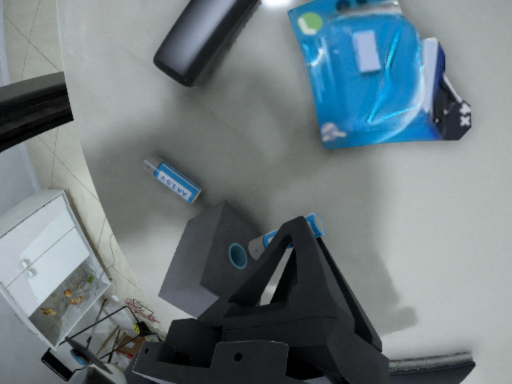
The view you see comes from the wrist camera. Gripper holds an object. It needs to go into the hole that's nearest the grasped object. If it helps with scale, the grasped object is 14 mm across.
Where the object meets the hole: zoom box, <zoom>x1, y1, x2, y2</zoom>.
<zoom>200, 210, 300, 310</zoom>
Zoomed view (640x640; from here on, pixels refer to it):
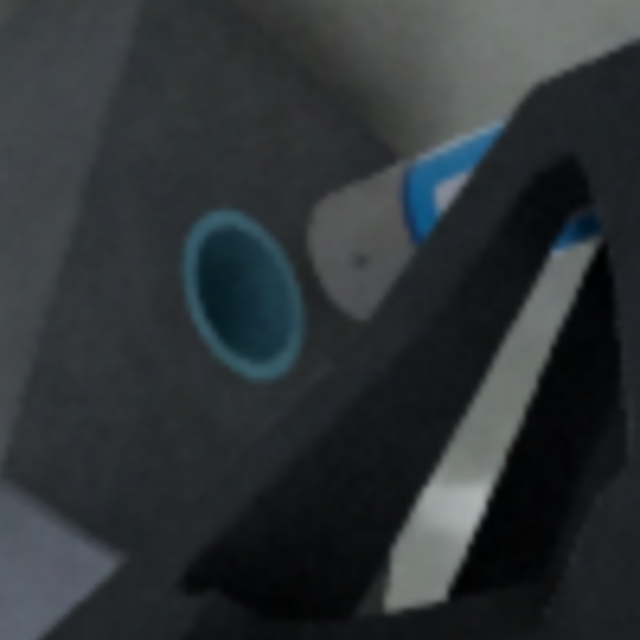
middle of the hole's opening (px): (245, 294)
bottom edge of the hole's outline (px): (271, 361)
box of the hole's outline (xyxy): [195, 225, 292, 363]
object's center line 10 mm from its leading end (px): (417, 232)
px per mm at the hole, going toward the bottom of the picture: 9.8
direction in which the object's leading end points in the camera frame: [-0.76, 0.42, 0.49]
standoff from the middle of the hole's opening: 6 mm
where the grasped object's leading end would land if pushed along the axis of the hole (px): (298, 279)
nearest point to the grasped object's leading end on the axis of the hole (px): (291, 276)
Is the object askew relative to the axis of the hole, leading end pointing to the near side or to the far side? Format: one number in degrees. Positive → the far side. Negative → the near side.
1
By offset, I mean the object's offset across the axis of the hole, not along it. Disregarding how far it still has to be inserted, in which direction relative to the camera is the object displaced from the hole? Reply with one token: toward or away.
away
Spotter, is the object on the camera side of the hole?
No
